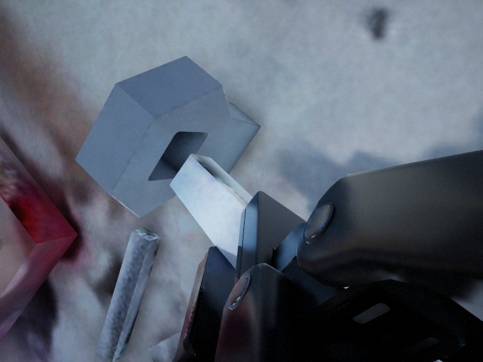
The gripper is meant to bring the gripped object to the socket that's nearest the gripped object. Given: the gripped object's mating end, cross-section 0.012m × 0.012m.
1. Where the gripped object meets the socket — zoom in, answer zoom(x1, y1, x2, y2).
zoom(90, 80, 260, 250)
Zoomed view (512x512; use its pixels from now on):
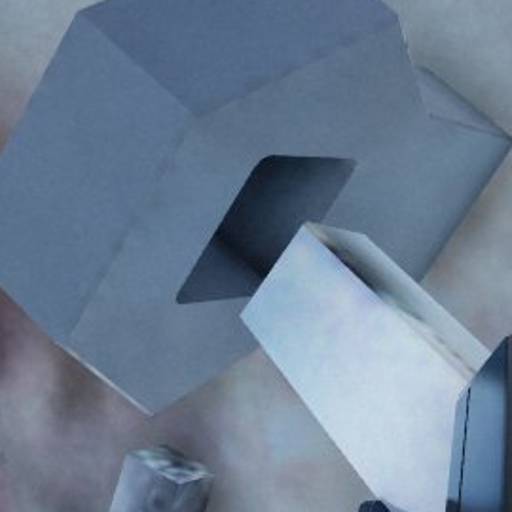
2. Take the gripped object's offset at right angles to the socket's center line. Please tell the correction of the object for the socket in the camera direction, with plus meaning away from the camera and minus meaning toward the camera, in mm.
+3.2 mm
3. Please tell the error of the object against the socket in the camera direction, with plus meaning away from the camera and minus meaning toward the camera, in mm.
-3.2 mm
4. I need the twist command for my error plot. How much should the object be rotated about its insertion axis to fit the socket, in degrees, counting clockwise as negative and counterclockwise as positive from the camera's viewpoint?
6°
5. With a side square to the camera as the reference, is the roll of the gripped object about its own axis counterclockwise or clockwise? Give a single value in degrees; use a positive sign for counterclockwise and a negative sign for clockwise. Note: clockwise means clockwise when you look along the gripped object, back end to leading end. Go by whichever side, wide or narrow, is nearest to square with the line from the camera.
20
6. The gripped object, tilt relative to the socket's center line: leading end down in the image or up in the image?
up
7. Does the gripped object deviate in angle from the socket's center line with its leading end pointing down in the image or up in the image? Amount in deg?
5° up
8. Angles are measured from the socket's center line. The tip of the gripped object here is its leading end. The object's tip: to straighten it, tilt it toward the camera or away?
Toward, by 3°.
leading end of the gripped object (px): [301, 271]
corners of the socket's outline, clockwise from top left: [262, 154], [361, 158], [275, 293], [169, 305]
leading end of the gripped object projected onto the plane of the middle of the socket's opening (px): [251, 226]
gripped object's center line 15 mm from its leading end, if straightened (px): [417, 377]
